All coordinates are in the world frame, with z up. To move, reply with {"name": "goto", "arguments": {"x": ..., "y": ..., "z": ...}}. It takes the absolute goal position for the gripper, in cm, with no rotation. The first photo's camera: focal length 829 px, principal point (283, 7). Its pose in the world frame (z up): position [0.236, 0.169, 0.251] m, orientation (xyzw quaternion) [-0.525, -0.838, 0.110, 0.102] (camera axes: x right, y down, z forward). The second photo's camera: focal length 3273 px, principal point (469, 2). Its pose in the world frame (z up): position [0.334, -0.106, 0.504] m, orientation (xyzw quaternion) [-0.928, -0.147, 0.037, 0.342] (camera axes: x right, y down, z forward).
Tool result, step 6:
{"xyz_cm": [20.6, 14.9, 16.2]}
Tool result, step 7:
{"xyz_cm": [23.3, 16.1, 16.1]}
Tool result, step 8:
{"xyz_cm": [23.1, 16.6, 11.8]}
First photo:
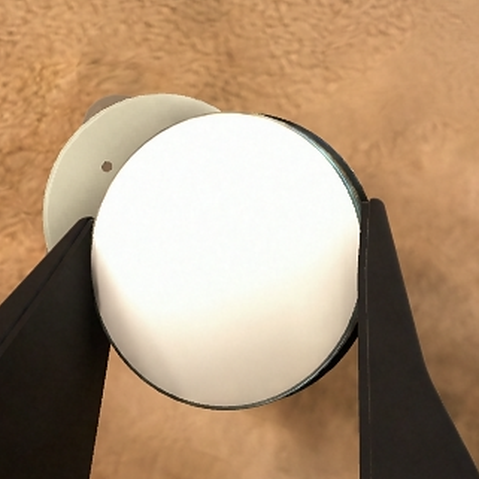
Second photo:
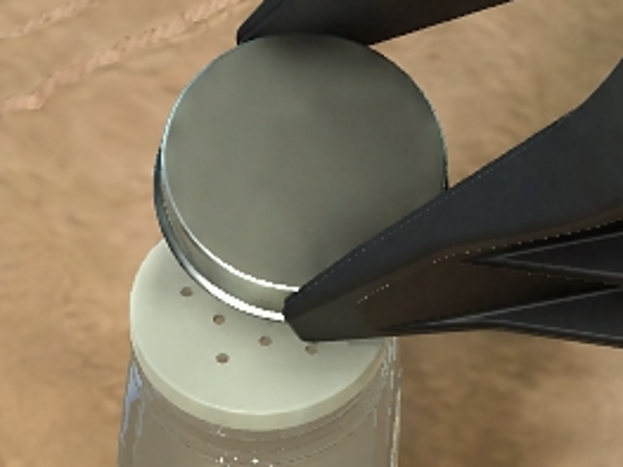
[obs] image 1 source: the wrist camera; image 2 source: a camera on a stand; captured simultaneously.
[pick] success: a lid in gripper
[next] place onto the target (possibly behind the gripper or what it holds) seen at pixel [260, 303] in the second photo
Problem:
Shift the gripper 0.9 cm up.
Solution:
{"name": "goto", "arguments": {"x": 23.1, "y": 16.6, "z": 12.7}}
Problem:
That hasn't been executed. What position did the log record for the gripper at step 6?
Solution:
[20.6, 14.9, 16.2]
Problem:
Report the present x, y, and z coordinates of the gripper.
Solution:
[23.1, 16.6, 11.8]
